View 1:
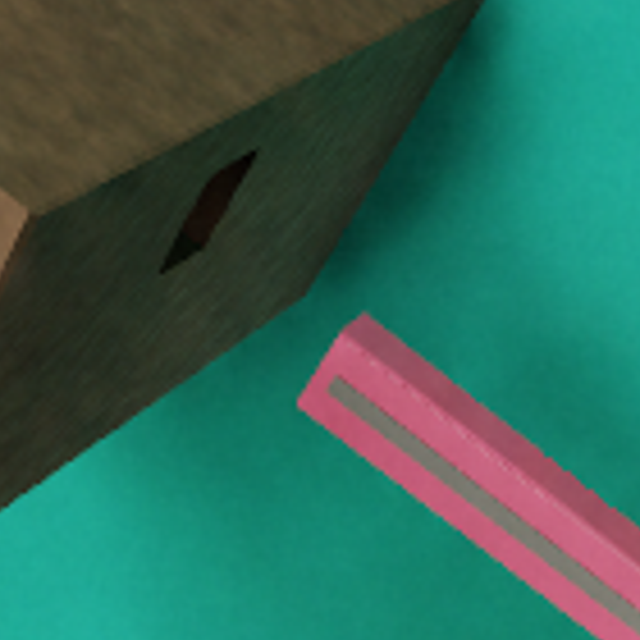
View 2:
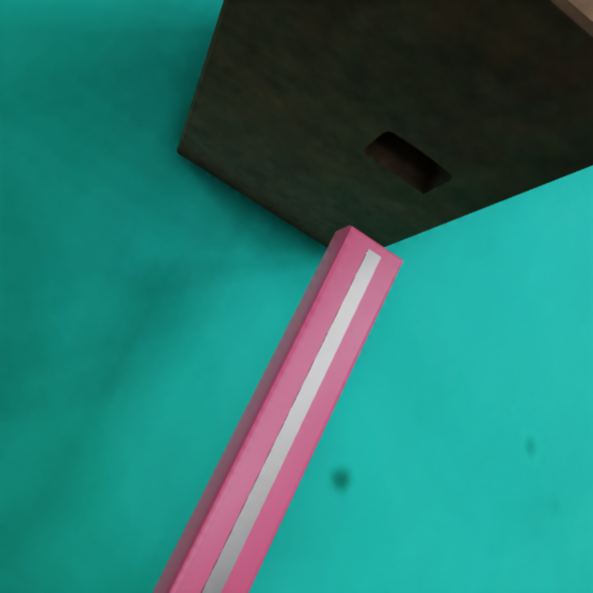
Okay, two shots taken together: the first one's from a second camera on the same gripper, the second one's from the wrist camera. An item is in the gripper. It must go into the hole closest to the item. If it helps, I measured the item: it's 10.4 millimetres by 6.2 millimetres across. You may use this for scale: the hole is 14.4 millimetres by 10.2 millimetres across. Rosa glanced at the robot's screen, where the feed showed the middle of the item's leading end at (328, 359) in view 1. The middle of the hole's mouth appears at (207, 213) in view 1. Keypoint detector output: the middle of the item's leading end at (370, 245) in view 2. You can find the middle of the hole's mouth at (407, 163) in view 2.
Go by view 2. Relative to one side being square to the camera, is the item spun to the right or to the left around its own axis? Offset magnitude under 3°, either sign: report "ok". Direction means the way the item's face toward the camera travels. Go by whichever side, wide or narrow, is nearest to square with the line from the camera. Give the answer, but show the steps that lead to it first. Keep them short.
Across its leading end, its midline runs from (343, 227) to (396, 262)
Square to the camera, that would run from (340, 231) to (400, 259)
So it's rolled about 21° to the right
Answer: right
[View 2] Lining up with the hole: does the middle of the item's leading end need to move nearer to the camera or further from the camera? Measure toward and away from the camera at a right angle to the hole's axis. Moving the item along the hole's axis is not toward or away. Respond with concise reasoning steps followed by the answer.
View 2: leading end at (370, 245), hole at (407, 163)
View 1: leading end at (328, 359), hole at (207, 213)
Let g be the gap along the axis, d the offset away from view 2's camera, and s the offset to the right in view 2
s ≈ 0.5 mm
In view 2 it looks 13.4 mm out along the axis: 0.85 g + 0.53 d = 13.4
In view 1 it looks 3.9 mm across the axis (down is positive): -0.79 d - 0.61 s = 3.9
Solving: g = 19.1 mm, d = -5.3 mm
Answer: further
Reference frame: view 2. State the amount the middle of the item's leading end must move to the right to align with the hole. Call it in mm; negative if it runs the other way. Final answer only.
-0.5
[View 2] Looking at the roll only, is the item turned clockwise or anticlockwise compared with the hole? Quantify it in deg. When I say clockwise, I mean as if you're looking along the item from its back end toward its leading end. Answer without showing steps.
clockwise, 2°
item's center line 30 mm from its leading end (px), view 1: (564, 542)
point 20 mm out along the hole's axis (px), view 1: (364, 338)
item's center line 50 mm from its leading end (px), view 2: (218, 558)
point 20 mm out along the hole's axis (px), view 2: (359, 259)
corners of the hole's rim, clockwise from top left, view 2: (361, 150), (388, 128), (456, 177), (423, 193)
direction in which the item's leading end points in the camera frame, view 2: [0.44, -0.87, 0.24]
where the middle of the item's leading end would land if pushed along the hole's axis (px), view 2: (417, 148)
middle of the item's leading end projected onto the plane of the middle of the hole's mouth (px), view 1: (175, 237)
